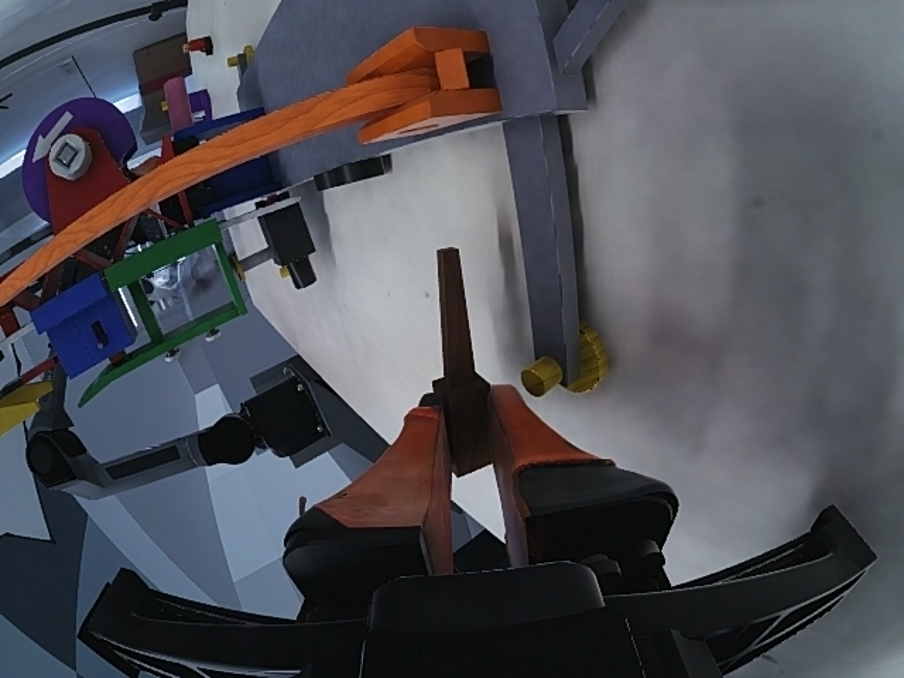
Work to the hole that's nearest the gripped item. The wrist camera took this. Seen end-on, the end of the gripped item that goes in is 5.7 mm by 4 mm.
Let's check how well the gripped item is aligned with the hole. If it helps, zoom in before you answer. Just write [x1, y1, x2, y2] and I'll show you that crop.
[250, 100, 560, 410]
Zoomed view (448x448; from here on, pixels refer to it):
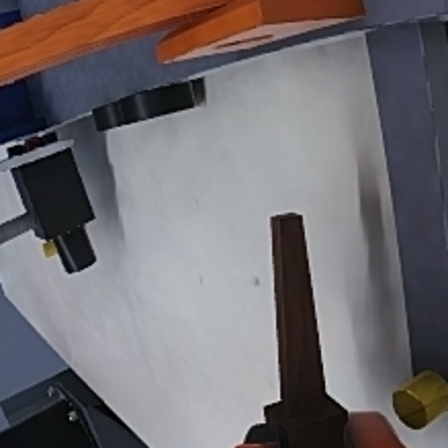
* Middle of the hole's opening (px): (242, 41)
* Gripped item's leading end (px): (286, 215)
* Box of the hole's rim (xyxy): [215, 34, 269, 48]
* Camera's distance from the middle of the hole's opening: 10.0 cm
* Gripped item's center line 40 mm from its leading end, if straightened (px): (326, 401)
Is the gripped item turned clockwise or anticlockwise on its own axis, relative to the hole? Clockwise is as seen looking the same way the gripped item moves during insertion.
Clockwise
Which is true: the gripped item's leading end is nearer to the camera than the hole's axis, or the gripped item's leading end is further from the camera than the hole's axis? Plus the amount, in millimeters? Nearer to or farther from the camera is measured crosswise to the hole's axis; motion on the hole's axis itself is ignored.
Hard to tell from this view: somewhere between 5.0 mm nearer and 12.0 mm further. I'd look again from closer, or from another side.
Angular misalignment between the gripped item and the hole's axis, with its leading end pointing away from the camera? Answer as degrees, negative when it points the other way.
1.6
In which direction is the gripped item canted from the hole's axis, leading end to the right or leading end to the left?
Right
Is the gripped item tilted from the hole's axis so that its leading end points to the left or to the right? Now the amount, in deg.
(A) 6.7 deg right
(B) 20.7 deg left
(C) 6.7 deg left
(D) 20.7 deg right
A
